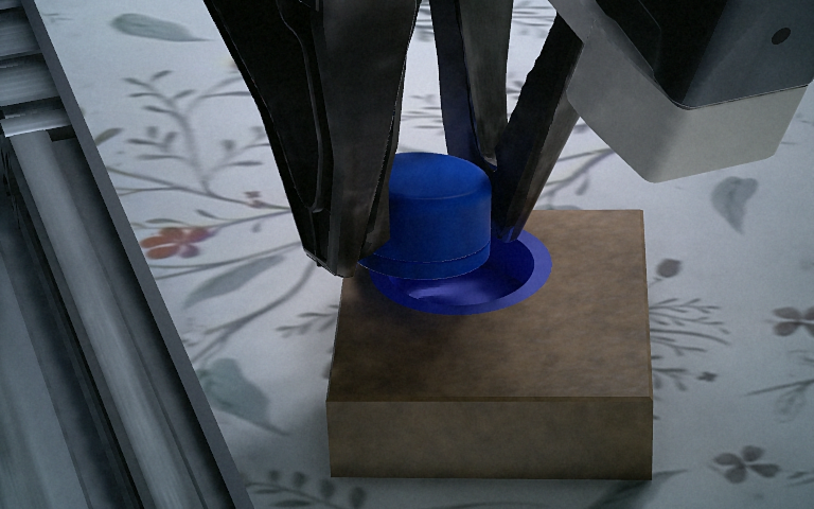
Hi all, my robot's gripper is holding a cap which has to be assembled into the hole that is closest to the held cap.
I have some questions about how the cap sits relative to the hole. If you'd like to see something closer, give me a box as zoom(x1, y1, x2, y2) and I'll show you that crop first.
zoom(230, 30, 610, 410)
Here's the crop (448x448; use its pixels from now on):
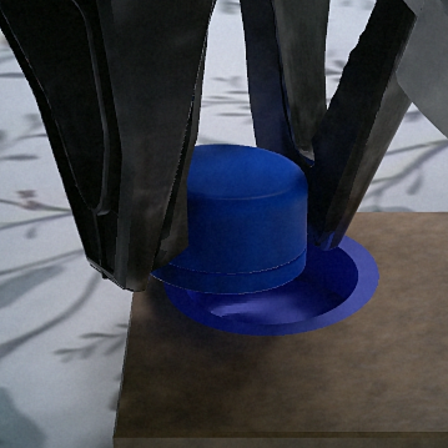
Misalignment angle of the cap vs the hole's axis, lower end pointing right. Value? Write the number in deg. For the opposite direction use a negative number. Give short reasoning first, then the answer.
Lower end at x=222, y=259
10 mm back along its center line: x=224, y=209
If it were straight, that would be at x=220, y=212
The difference has a component of 3.8 px right
At about 5.55 px/mm, that's 3.8 / 5.55 = 0.7 mm
Its top leans asin(0.7 / 10) = 4° that way, so its lower end points left
=> -4
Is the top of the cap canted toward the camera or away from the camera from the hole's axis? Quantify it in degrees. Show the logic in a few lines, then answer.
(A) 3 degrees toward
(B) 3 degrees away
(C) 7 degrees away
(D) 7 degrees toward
Lower end at x=222, y=259
10 mm back along its center line: x=224, y=209
If it were straight, that would be at x=220, y=212
The difference has a component of 3.7 px away from the camera
At about 2.84 px/mm, that's 3.7 / 2.84 = 1.3 mm
Its top leans asin(1.3 / 10) = 7° that way, so its lower end points toward the camera
=> C
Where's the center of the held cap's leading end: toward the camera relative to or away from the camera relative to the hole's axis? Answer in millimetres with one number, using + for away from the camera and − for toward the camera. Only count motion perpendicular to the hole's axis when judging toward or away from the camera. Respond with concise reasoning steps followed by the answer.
Lower end at x=222, y=259, hole at x=271, y=276
Gap along the axis ≈ 5.1 mm
Pushed straight in, it lands at x=223, y=283
Its miss has a component of 4.8 px toward the camera
Scale that way ≈ 2.91 px/mm
Offset = 4.8 / 2.91 = 1.6 mm
=> -1.6
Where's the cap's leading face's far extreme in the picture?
x=221, y=226
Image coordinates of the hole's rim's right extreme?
x=358, y=273
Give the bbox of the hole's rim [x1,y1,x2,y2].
[183, 231, 358, 324]
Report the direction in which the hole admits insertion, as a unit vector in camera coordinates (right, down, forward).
[0.04, 0.85, 0.53]
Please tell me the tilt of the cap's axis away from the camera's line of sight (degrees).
66
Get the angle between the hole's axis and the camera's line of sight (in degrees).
58
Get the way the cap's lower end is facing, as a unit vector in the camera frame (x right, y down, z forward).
[-0.03, 0.91, 0.41]
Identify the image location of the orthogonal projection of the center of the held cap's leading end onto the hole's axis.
x=270, y=253
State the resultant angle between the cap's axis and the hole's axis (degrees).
8
